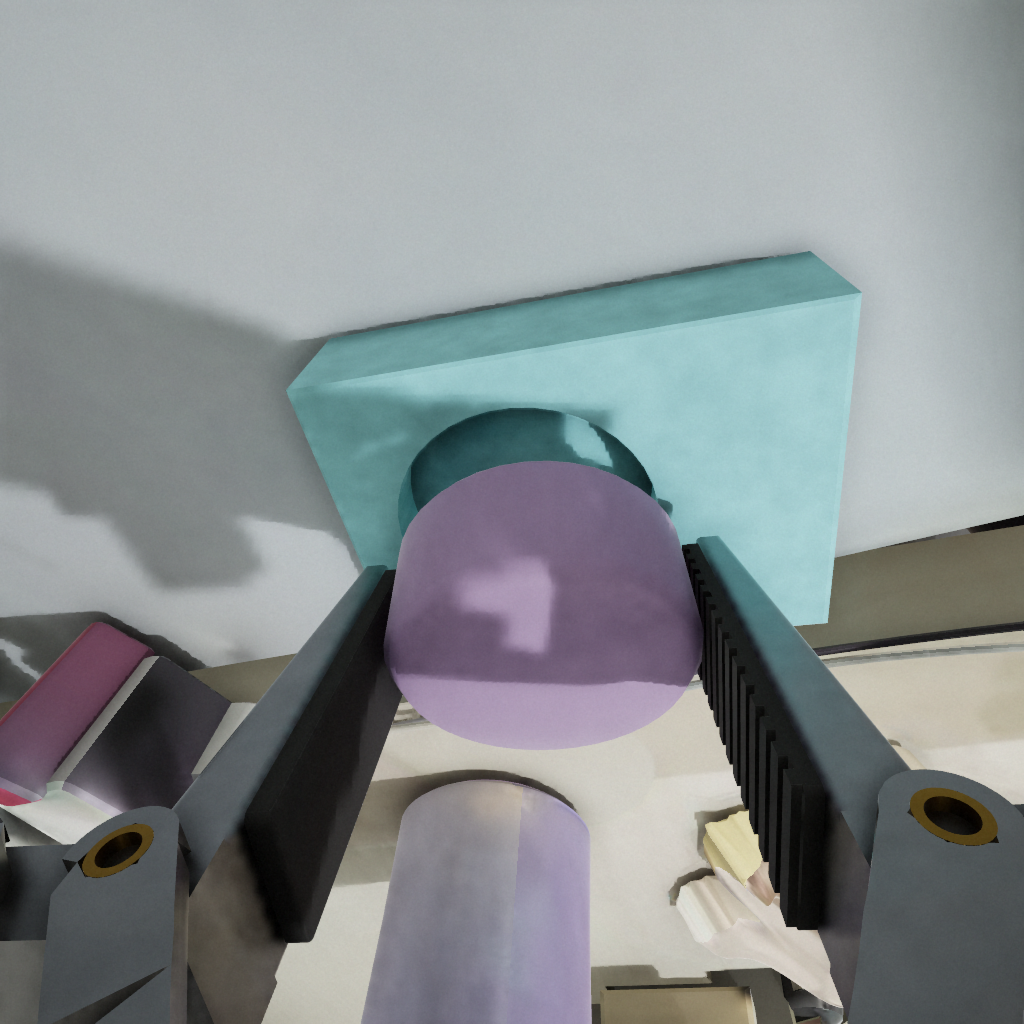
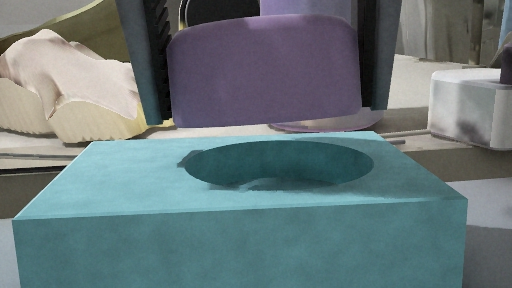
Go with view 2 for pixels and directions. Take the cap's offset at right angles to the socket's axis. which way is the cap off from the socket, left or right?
left

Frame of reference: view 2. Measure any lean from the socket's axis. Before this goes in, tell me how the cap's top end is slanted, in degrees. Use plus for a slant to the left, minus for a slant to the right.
+4°

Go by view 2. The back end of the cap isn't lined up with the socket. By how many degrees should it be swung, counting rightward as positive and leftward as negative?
+4°

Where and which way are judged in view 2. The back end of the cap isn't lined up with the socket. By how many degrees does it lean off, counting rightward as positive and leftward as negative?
-4°

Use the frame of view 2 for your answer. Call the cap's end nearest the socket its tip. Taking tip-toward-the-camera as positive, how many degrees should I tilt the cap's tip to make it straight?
-8 degrees
